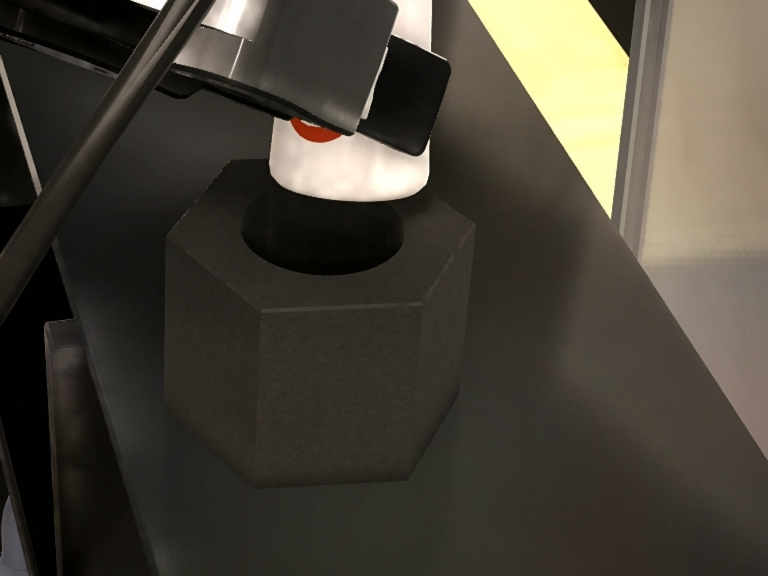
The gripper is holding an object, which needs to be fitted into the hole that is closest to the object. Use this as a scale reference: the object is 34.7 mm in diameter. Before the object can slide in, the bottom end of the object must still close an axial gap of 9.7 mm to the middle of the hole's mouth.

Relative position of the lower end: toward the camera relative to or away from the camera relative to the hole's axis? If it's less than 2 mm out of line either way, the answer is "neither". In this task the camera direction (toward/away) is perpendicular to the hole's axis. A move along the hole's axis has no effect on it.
away
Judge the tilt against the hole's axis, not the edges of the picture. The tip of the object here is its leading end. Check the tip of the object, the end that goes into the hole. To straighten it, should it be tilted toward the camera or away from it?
Away from it
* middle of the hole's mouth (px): (322, 228)
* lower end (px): (348, 185)
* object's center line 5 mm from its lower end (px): (349, 162)
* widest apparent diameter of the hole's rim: 166 px
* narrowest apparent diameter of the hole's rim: 91 px
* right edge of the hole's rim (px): (405, 233)
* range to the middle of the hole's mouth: 52.8 cm
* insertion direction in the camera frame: [-0.06, 0.82, 0.57]
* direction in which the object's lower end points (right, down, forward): [-0.06, 0.96, 0.29]
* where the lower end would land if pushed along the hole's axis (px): (345, 222)
